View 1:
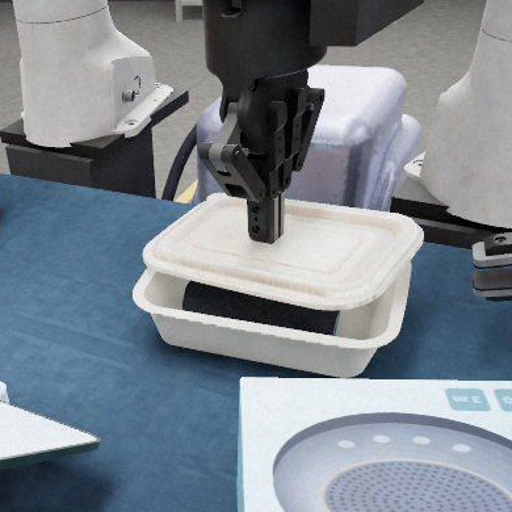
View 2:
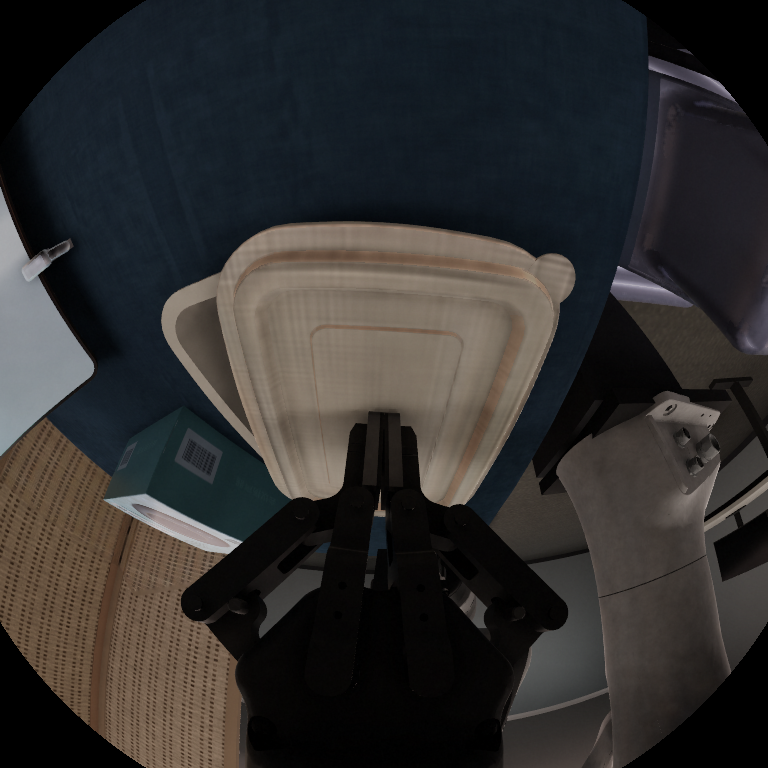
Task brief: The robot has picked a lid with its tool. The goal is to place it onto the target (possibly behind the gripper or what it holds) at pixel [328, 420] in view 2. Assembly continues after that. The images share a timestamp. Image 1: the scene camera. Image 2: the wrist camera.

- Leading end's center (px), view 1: [274, 246]
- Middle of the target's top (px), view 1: [268, 277]
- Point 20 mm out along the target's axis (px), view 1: [270, 254]
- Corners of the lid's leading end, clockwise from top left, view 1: [124, 264], [215, 194], [439, 225], [360, 320]
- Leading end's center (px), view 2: [378, 426]
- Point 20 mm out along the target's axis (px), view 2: [322, 452]
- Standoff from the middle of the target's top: 10 mm
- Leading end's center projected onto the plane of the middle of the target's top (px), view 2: [379, 410]
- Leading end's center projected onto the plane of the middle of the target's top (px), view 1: [273, 257]
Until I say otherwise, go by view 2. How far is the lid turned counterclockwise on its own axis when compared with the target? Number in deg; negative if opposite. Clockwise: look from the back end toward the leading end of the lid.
-15.5
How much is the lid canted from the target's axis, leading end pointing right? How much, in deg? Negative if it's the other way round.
+0.7
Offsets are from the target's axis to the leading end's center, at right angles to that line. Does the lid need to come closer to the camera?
No.
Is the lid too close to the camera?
Yes.
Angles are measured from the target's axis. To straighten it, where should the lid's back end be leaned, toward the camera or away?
It should be leaned away from the camera.
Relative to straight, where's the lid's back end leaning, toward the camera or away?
It's leaning toward the camera.
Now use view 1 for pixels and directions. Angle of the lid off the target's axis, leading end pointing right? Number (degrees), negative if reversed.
+5.0
